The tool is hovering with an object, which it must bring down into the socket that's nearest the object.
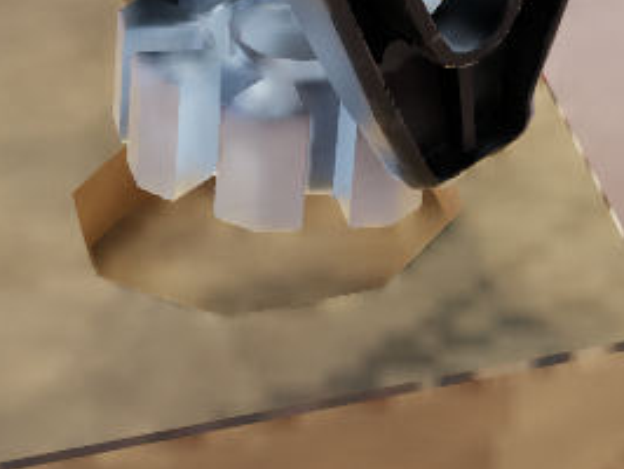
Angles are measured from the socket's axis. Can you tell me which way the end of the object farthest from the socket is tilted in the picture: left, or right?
Right
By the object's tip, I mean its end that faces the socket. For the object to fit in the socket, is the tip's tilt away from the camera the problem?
No
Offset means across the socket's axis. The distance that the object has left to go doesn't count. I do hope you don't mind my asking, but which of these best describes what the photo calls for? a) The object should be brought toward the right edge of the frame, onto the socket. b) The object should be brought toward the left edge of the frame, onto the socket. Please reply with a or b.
b
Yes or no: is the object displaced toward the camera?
Yes
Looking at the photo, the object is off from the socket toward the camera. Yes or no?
Yes
